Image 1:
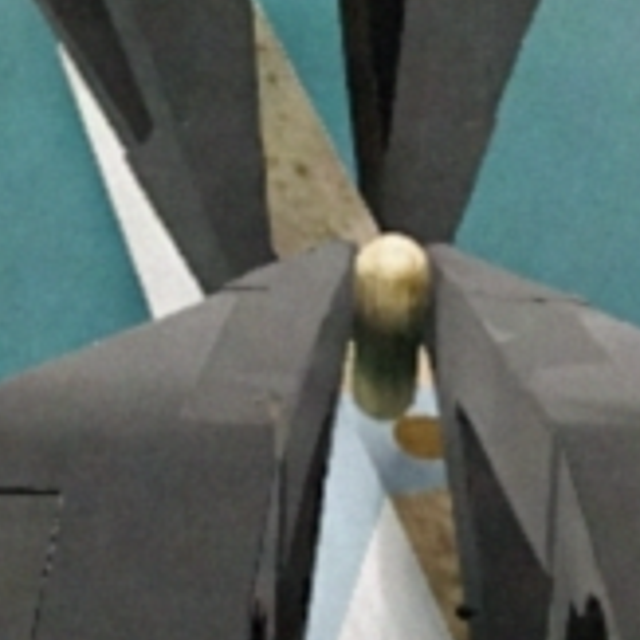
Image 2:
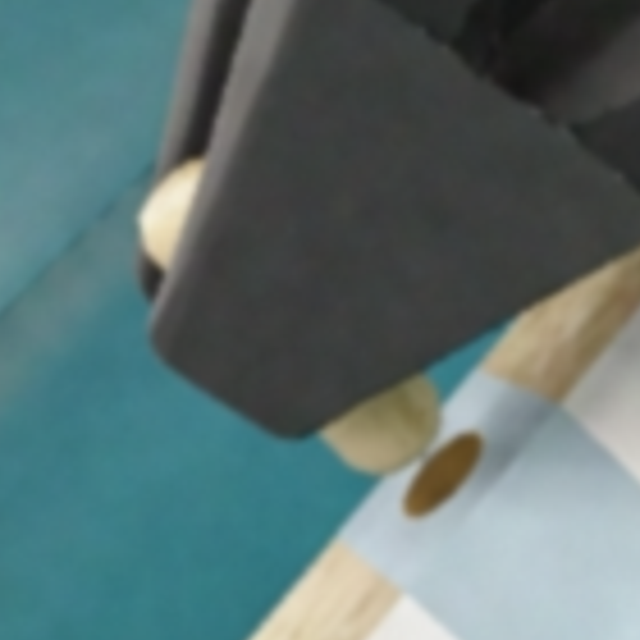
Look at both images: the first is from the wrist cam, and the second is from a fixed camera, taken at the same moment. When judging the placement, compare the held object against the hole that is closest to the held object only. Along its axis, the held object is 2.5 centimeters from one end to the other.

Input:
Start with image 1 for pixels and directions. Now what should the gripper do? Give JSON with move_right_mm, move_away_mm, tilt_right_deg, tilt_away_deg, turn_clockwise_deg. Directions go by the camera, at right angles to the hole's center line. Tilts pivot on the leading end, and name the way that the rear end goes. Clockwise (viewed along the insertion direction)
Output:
{"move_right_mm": 5.9, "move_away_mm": 3.2, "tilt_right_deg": 7, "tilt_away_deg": 10, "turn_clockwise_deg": 0}
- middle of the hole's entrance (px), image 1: (423, 436)
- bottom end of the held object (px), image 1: (383, 401)
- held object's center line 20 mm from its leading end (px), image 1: (391, 288)
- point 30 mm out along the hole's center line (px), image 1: (482, 249)
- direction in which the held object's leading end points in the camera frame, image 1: [-0.03, 0.65, 0.76]
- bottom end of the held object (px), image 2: (403, 438)
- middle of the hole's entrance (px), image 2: (442, 474)
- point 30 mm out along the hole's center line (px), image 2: (137, 208)
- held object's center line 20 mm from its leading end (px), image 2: (225, 244)
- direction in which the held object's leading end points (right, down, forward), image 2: [0.61, 0.67, 0.42]
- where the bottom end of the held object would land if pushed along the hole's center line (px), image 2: (472, 498)
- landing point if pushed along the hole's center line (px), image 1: (372, 440)
